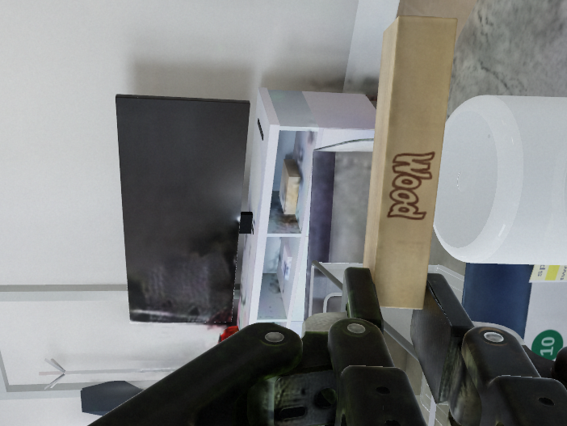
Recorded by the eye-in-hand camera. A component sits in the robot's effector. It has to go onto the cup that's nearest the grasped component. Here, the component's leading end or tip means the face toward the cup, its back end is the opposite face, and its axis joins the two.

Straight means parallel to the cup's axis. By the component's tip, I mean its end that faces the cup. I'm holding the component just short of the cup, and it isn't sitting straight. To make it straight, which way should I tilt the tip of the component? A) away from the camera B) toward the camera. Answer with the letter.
A
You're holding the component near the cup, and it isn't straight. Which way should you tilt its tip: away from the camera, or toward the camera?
away
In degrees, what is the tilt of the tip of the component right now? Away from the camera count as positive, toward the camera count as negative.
-11°
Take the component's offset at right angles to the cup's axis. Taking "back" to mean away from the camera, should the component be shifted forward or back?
forward
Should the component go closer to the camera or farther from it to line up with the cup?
Closer
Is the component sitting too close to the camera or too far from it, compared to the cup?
Too far
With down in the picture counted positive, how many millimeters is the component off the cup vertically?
-2.5 mm
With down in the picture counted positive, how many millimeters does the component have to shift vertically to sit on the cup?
2.5 mm
